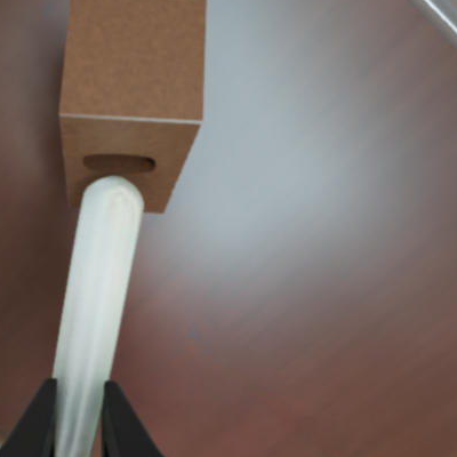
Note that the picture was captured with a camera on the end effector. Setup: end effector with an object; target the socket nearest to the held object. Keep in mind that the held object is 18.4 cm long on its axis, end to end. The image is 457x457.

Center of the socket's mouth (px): (118, 164)
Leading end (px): (117, 178)
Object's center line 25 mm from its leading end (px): (101, 261)
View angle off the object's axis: 64 degrees
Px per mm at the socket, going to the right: 3.6
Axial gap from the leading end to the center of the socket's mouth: 3.2 mm
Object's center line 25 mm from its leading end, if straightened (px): (111, 262)
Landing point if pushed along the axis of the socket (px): (118, 168)
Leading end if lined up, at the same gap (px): (118, 174)
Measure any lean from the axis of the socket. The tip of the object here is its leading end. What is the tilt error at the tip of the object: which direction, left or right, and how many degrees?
Right, 6°
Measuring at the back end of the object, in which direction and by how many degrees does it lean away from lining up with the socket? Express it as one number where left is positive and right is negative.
+6°
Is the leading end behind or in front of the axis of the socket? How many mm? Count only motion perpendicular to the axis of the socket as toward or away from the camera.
2.7 mm behind
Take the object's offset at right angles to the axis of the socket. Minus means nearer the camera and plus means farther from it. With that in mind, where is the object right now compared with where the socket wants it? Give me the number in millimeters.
+2.7 mm
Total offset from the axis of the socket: 2.7 mm
